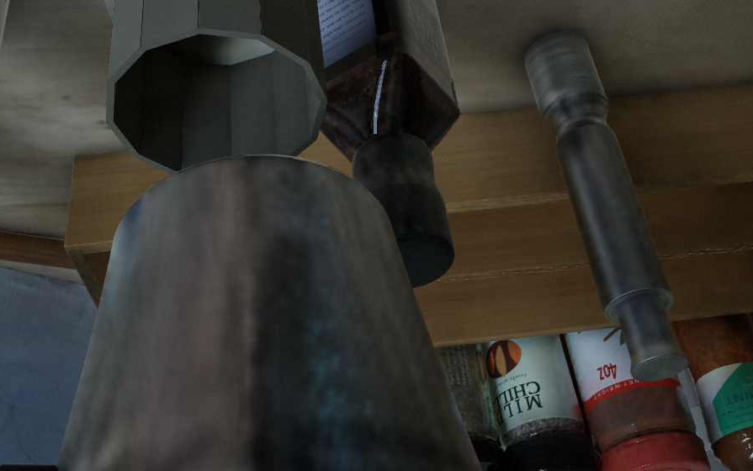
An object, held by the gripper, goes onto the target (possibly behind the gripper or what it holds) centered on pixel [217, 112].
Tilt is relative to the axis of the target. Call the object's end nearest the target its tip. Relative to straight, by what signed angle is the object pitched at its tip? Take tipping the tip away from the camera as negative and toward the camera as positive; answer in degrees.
-4°

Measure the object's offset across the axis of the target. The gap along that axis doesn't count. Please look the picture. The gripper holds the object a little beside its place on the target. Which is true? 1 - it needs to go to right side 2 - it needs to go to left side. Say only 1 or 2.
2
